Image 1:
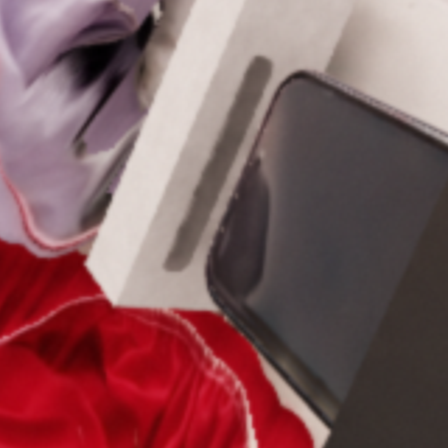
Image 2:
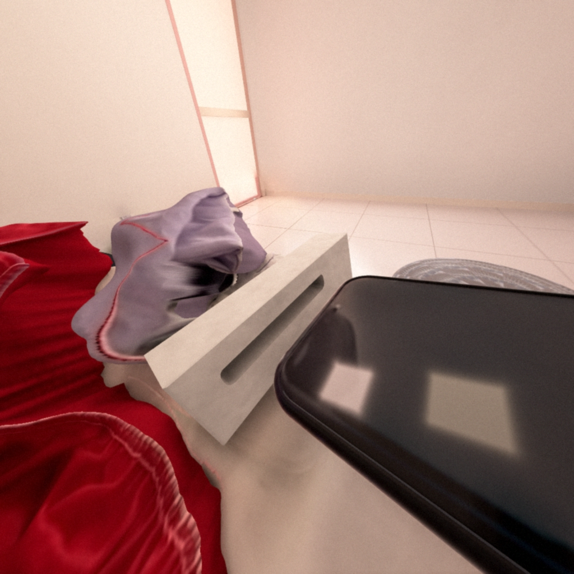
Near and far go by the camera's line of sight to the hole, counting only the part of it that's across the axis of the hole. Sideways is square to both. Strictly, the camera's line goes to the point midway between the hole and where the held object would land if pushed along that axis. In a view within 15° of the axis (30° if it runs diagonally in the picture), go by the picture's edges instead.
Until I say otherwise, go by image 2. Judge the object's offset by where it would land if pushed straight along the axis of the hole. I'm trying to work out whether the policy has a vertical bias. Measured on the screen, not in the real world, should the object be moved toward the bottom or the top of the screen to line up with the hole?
Bottom
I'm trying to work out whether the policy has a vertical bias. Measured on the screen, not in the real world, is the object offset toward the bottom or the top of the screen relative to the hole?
Top
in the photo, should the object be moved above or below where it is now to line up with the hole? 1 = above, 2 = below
2
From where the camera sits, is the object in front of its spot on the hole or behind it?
behind
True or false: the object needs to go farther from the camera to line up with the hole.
False
